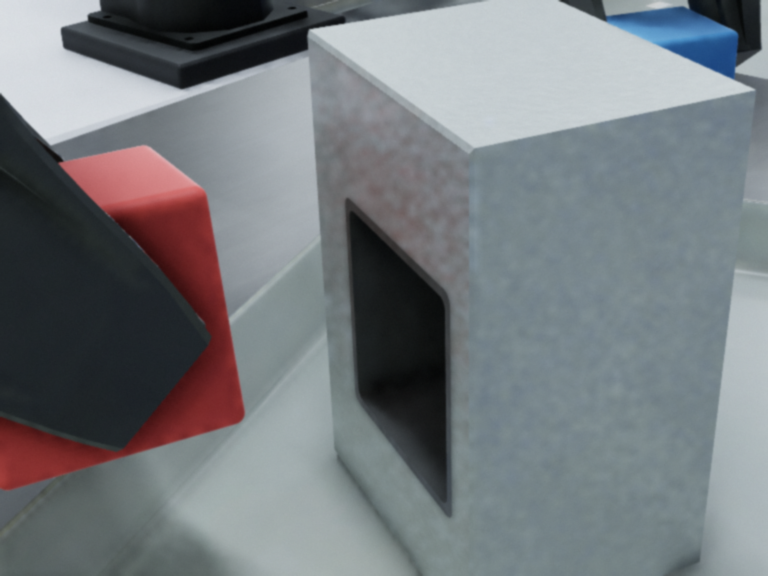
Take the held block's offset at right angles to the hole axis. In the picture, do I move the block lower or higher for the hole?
Move it lower in the picture.
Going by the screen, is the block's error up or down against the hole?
The error is up on the screen.
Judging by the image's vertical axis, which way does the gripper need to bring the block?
Down
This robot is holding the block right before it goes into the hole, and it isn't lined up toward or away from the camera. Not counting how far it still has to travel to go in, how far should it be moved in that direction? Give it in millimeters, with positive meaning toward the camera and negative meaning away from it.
+1.3 mm
